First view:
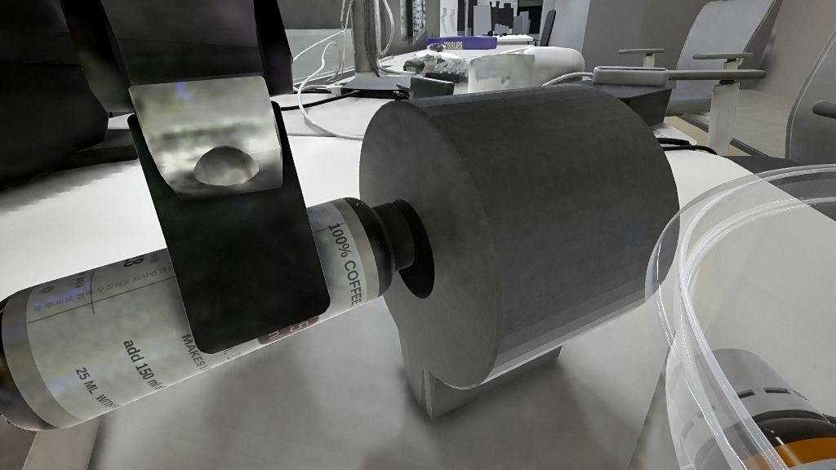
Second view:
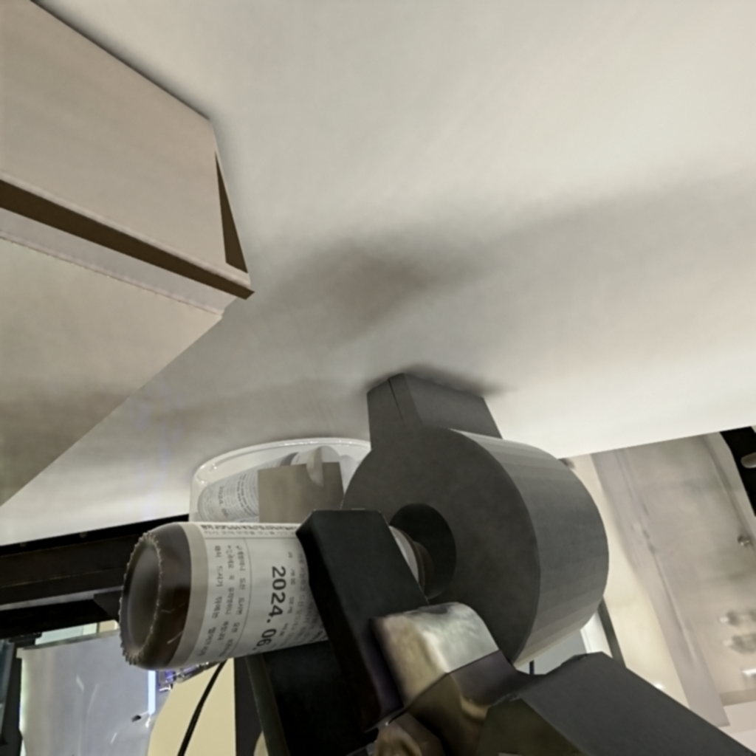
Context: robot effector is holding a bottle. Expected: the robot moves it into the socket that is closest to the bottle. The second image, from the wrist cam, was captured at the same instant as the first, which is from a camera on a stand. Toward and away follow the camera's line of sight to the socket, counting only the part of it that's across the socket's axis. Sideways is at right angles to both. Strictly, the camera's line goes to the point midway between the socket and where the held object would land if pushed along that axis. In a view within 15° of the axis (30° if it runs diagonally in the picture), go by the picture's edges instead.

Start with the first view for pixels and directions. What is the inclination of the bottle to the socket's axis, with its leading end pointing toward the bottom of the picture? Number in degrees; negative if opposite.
-5
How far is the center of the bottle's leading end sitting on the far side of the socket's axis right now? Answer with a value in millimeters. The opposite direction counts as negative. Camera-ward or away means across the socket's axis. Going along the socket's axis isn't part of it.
-3.6
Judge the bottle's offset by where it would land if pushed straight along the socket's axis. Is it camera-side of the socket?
Yes.
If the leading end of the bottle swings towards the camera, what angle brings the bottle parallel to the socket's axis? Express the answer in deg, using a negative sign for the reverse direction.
1
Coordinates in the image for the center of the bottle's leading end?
[397, 234]
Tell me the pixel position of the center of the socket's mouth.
[408, 249]
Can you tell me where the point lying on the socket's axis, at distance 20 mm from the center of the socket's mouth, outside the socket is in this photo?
[331, 271]
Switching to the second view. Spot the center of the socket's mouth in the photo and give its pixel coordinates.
[418, 549]
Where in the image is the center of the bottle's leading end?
[411, 571]
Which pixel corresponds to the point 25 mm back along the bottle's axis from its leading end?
[341, 577]
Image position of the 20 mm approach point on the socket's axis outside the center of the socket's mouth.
[369, 556]
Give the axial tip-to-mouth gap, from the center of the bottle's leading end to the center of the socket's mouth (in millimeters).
3.3
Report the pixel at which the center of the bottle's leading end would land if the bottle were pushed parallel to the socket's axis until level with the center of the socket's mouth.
[419, 570]
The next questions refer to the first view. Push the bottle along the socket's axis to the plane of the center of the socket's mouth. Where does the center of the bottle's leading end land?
[409, 231]
